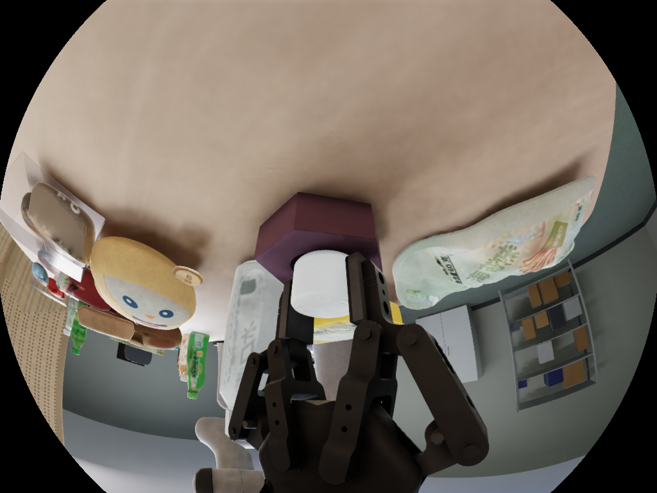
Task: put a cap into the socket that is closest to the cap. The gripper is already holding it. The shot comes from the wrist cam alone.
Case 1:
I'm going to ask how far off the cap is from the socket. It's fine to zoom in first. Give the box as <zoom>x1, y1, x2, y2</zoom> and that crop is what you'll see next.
<zoom>250, 220, 390, 360</zoom>
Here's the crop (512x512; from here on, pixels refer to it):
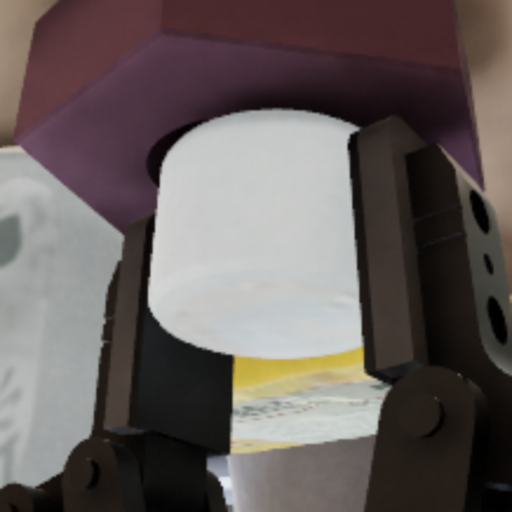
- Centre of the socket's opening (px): [260, 171]
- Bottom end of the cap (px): [279, 175]
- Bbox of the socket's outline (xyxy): [146, 113, 374, 217]
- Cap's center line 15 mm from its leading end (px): [277, 259]
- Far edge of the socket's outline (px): [261, 217]
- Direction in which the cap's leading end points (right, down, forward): [0.01, -0.80, 0.60]
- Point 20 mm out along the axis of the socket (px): [259, 284]
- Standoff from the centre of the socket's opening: 0.0036 m
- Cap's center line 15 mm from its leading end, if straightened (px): [279, 262]
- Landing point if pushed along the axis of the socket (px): [279, 155]

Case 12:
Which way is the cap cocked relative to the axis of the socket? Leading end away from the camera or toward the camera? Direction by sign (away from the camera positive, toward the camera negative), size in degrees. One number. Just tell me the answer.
5

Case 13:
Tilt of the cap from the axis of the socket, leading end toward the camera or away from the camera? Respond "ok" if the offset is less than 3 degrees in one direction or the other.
Away

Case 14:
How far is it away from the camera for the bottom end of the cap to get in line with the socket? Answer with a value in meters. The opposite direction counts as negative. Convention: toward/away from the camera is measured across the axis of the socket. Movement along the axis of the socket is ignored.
0.0062

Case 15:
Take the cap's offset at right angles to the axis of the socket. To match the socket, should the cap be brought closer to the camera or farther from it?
Farther

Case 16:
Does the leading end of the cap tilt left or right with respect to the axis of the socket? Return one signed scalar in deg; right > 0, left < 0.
1

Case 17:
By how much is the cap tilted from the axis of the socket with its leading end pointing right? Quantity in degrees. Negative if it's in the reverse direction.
1

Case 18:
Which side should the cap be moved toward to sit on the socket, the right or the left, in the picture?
left

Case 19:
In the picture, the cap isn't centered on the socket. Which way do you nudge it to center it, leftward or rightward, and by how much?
Leftward, 3.0 mm
